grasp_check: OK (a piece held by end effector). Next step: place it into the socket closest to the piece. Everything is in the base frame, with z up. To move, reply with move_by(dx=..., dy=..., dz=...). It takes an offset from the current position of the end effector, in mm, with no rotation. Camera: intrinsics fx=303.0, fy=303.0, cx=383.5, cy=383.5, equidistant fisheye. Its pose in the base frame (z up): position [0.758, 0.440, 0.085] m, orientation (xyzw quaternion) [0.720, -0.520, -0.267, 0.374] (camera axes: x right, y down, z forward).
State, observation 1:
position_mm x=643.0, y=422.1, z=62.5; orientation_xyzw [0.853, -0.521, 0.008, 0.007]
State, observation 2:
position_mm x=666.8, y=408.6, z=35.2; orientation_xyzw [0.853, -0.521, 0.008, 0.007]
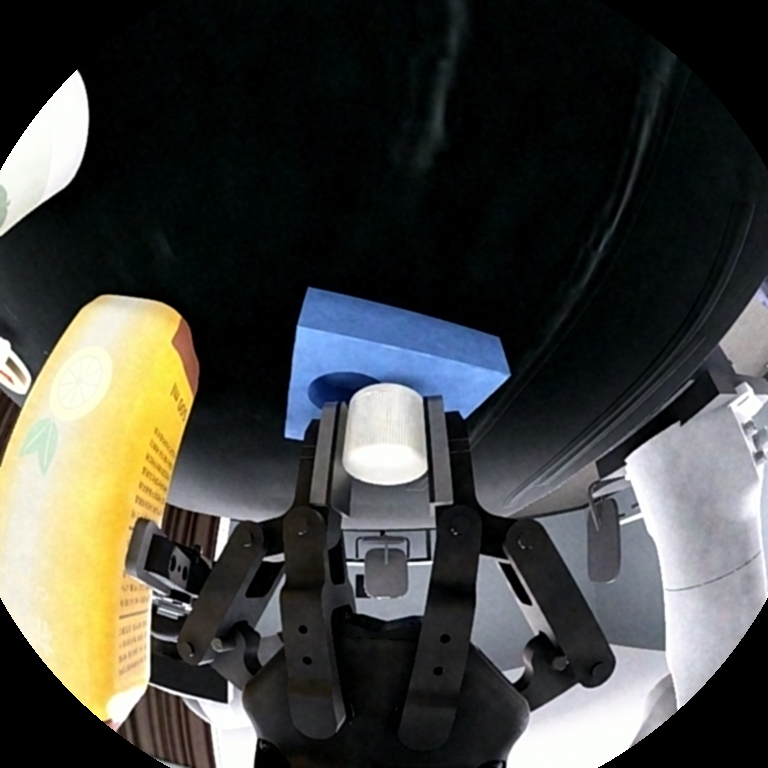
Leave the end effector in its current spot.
move_by(dx=0.0, dy=0.0, dz=0.0)

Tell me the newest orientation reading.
[0.853, -0.521, 0.008, 0.007]

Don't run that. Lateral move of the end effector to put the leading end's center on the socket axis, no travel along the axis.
move_by(dx=-4.6, dy=14.6, dz=0.0)

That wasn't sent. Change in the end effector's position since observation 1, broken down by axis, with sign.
x=23.8, y=-13.5, z=-27.3
